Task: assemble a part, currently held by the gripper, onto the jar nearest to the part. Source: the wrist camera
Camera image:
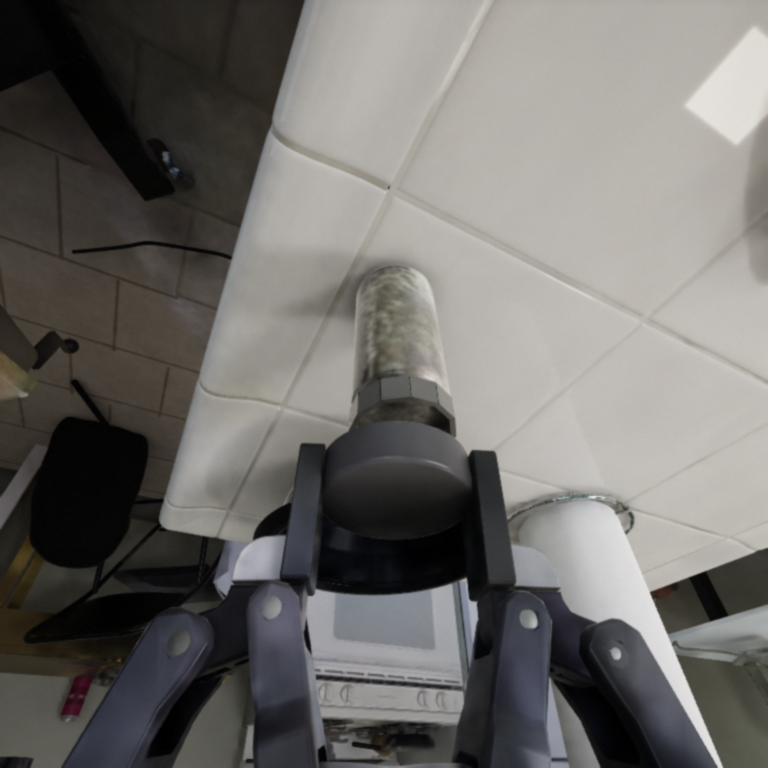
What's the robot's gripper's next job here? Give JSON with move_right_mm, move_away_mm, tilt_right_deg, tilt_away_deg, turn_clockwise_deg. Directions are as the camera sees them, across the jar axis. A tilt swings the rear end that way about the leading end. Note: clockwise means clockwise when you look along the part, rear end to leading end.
{"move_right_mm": 3.2, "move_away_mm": 12.3, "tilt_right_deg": 1, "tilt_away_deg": 1, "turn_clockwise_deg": 0}
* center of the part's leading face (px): [395, 467]
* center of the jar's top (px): [403, 434]
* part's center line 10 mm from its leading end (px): [395, 496]
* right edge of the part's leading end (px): [468, 465]
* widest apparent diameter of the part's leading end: 146 px
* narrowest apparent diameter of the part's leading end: 84 px
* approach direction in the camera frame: [-0.02, -0.72, 0.69]
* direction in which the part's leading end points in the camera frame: [0.00, -0.71, 0.71]

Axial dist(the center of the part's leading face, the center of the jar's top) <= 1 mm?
no
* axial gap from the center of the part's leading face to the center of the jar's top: 2.2 cm
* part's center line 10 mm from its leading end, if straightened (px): [396, 496]
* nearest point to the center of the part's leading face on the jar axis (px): [406, 487]
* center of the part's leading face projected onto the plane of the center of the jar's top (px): [392, 412]
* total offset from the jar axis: 1.3 cm
